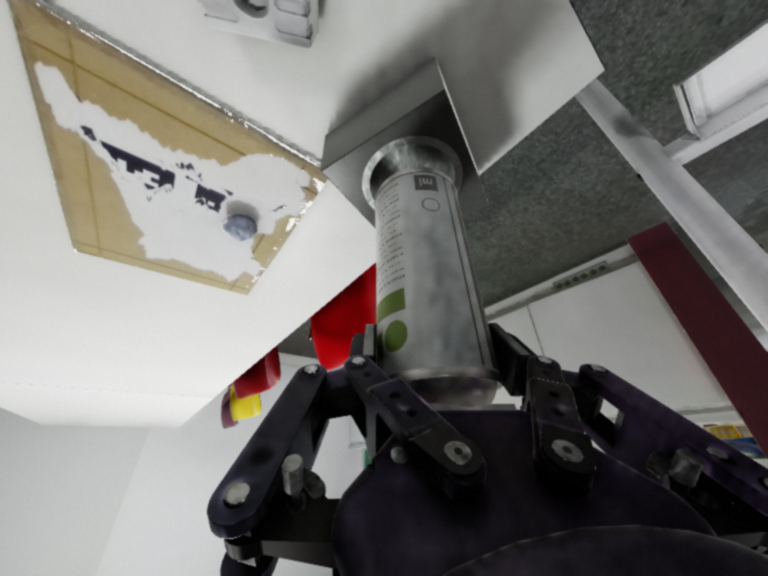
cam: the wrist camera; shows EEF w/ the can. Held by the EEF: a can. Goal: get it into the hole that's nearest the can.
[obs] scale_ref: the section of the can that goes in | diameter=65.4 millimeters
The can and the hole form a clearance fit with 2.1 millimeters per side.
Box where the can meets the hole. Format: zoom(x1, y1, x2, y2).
zoom(260, 90, 600, 430)
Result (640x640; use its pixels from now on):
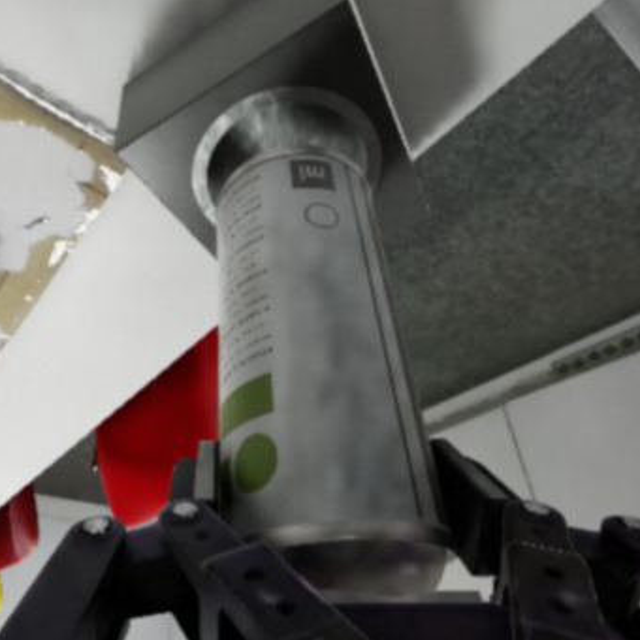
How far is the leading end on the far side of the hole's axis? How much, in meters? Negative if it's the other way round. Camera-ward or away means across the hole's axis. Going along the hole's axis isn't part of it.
0.003
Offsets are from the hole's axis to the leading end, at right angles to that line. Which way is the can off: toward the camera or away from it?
Away from the camera, 3 mm.
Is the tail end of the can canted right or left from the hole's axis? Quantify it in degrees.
0°
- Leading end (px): (292, 214)
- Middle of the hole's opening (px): (285, 179)
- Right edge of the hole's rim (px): (367, 164)
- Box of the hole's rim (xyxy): [206, 102, 366, 238]
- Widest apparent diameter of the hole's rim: 163 px
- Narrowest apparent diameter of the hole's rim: 133 px
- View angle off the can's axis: 42°
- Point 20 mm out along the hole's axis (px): (289, 210)
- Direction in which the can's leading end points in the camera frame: [-0.02, -0.85, 0.52]
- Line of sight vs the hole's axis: 39°
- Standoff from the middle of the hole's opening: 0.019 m
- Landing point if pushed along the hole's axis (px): (288, 185)
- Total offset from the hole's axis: 0.003 m
